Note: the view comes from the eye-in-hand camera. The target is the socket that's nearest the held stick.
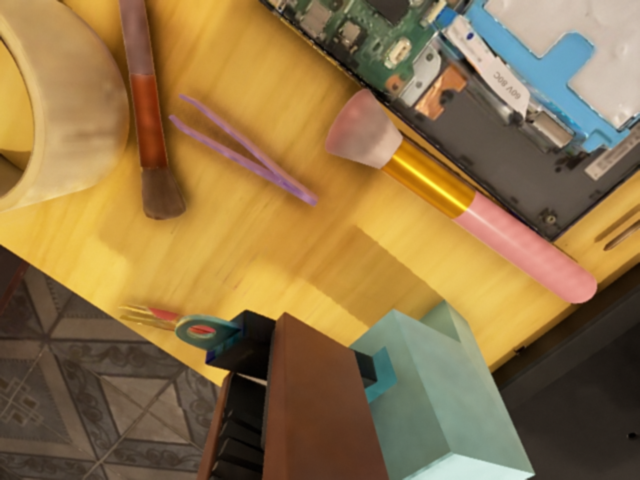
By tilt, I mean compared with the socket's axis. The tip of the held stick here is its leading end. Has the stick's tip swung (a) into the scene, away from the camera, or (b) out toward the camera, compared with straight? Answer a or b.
a
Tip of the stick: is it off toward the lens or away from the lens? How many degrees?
Away from the lens, 2°
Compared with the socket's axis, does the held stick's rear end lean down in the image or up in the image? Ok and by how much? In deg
0 deg
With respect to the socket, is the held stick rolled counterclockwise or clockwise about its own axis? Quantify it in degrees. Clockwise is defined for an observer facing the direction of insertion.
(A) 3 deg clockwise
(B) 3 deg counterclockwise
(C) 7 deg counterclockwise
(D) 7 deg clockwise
D
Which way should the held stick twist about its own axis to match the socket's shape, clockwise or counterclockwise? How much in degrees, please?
7 deg counterclockwise
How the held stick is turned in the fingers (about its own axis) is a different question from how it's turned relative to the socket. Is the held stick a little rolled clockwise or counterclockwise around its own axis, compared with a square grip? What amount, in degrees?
11 deg clockwise
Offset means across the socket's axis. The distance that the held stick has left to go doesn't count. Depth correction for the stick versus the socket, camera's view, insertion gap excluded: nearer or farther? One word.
nearer
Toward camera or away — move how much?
4 mm toward the camera.
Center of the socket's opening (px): [367, 381]
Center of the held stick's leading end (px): [358, 379]
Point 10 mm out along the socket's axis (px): [347, 373]
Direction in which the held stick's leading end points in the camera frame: [0.75, 0.43, 0.50]
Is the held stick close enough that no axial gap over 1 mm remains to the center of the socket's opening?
Yes
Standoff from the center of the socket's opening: 0 mm
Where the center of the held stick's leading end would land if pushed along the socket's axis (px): [358, 380]
